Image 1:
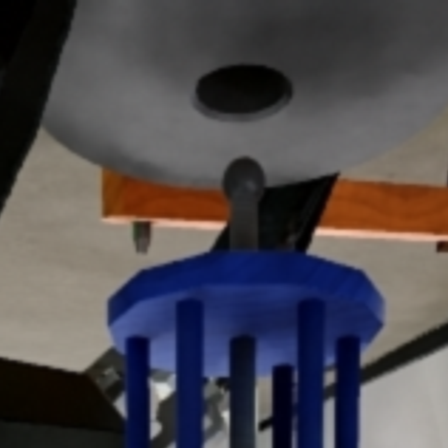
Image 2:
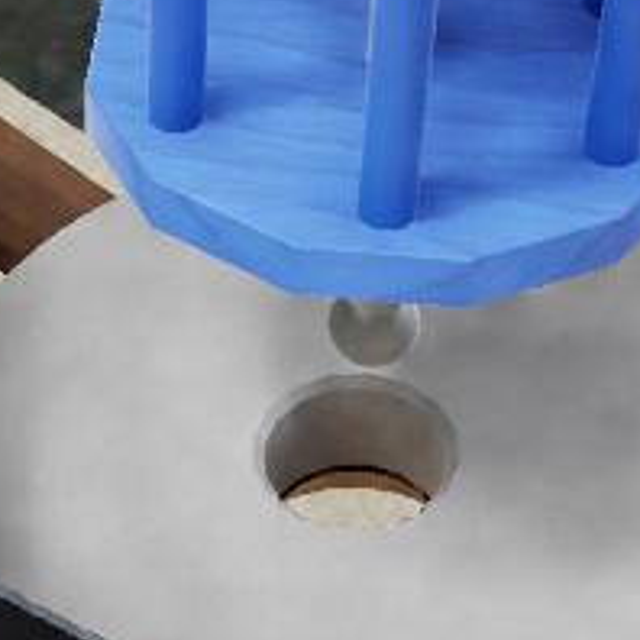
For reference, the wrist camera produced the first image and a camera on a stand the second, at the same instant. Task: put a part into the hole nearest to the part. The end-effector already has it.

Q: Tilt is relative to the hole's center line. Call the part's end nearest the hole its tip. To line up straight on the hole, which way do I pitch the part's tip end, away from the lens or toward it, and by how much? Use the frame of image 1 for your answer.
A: Toward the lens, 7°

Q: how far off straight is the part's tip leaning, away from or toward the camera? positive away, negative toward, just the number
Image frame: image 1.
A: +7°

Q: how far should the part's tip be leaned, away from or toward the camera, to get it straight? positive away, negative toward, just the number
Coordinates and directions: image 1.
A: -7°

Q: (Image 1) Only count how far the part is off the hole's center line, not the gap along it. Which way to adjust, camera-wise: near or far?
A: Far.

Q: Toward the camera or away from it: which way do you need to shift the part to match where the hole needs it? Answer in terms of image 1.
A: Away
